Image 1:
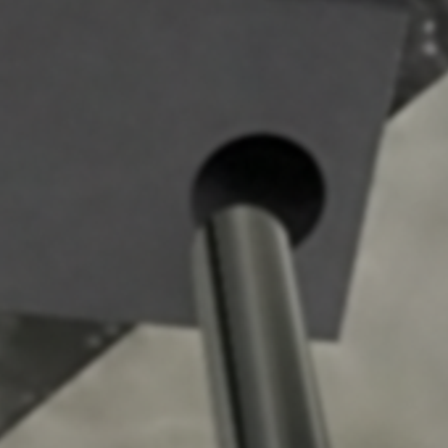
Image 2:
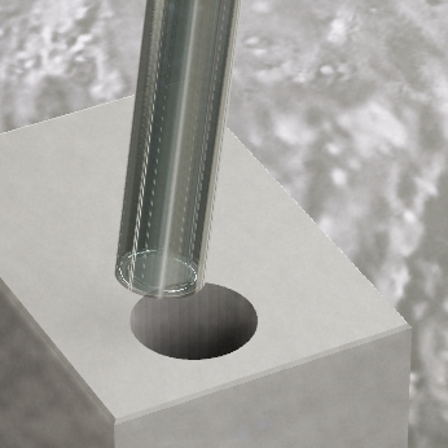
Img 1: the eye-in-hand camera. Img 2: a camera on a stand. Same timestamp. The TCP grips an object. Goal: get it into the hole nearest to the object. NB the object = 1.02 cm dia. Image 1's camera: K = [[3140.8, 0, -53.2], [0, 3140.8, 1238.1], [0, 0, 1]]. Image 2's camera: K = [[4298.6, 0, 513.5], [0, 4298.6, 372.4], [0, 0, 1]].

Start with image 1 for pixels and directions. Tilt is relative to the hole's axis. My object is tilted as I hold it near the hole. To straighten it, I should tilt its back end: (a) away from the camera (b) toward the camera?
a
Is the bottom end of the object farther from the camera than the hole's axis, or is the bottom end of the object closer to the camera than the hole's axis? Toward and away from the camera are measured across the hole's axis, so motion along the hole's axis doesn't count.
farther
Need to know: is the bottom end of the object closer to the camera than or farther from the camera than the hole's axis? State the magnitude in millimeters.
2.7 mm farther
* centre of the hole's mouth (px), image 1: (257, 198)
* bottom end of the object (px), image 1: (240, 254)
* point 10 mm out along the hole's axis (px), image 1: (264, 243)
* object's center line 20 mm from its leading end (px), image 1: (251, 322)
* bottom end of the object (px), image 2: (159, 274)
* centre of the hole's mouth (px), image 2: (193, 320)
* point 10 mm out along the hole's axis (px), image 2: (193, 248)
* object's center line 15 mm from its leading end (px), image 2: (174, 158)
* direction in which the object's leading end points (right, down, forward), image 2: [-0.15, 0.83, 0.53]
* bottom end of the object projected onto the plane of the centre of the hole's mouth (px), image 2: (160, 320)
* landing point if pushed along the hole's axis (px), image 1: (236, 226)
